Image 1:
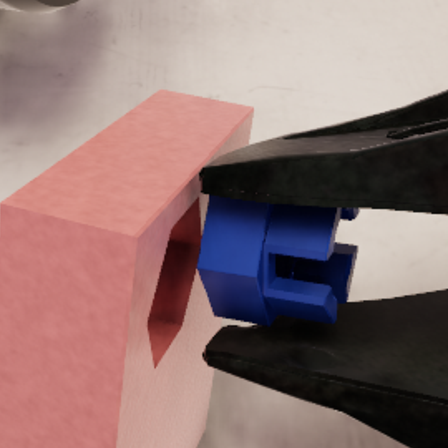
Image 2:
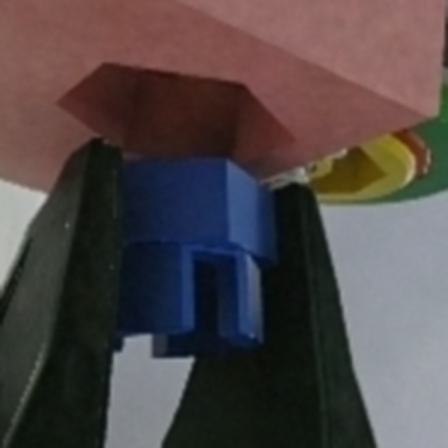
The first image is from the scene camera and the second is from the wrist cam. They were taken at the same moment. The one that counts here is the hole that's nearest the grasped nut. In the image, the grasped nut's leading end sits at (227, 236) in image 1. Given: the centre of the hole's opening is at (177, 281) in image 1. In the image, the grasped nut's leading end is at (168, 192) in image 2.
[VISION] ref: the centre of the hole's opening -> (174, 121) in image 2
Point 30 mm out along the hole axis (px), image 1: (326, 320)
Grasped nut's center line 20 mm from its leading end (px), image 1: (323, 249)
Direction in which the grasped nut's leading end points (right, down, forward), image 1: [-0.90, -0.12, 0.43]
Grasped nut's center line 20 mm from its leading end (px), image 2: (169, 318)
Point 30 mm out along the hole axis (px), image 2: (136, 325)
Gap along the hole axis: 6.3 mm
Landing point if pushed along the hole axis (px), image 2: (175, 155)
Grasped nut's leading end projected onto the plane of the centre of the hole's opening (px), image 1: (198, 229)
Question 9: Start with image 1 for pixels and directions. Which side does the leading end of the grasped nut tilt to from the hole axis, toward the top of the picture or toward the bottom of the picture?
Down
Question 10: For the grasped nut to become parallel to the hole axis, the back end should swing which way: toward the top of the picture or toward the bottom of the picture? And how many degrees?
Down, 5°
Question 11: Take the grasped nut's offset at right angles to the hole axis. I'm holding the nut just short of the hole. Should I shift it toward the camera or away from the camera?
I should shift it toward the camera.
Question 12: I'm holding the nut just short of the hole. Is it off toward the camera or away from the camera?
It's off away from the camera.
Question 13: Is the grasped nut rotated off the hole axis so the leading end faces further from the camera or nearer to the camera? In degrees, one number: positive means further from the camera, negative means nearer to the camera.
9
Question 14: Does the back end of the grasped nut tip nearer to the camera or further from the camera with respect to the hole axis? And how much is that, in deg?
Nearer, 9°
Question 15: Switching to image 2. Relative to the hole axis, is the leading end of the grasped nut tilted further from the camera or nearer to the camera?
Further
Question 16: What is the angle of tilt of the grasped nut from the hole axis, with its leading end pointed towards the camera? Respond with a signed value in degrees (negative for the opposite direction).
-2
